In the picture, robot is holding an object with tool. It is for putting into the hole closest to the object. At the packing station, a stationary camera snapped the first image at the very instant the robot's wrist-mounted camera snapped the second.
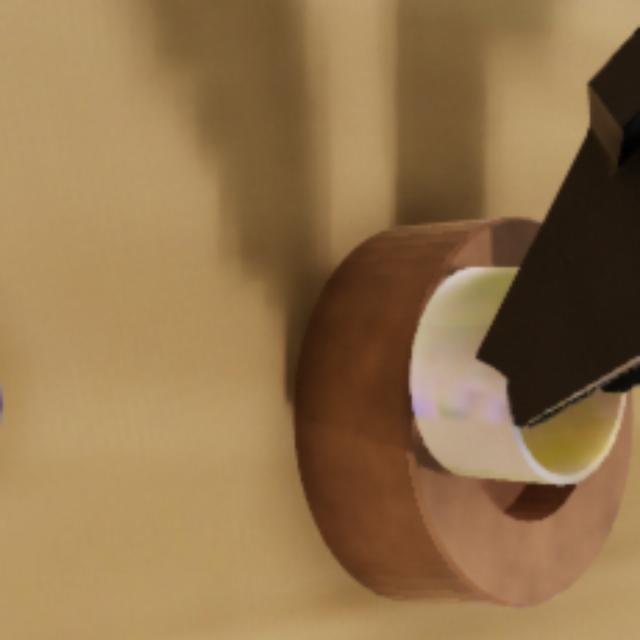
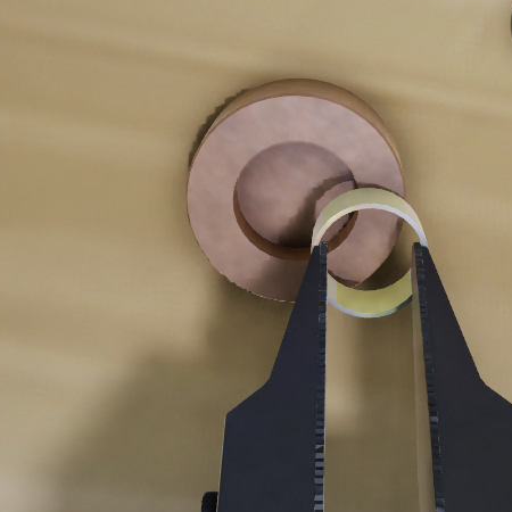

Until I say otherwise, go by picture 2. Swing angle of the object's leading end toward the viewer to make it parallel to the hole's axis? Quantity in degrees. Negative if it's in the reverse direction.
4
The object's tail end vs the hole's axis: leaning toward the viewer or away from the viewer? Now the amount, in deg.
toward, 4°
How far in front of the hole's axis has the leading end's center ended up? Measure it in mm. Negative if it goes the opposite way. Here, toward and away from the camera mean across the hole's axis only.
-5.7
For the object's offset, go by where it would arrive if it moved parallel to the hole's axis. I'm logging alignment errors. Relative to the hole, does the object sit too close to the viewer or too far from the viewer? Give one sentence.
It sits too far from the viewer.
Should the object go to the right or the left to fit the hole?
It should go to the left.
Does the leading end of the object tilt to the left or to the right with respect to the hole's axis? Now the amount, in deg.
left, 1°
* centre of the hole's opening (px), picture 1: (530, 408)
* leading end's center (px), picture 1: (475, 370)
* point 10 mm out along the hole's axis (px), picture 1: (613, 407)
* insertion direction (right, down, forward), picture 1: [-0.81, 0.12, 0.57]
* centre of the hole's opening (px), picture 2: (296, 202)
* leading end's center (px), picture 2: (367, 242)
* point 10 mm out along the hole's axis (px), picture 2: (293, 220)
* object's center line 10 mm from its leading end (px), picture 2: (370, 259)
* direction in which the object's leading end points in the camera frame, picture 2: [-0.06, -0.21, 0.98]
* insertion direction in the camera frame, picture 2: [-0.05, -0.27, 0.96]
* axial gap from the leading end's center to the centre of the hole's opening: 3.4 mm
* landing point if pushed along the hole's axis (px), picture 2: (367, 235)
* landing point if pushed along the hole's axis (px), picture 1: (447, 371)
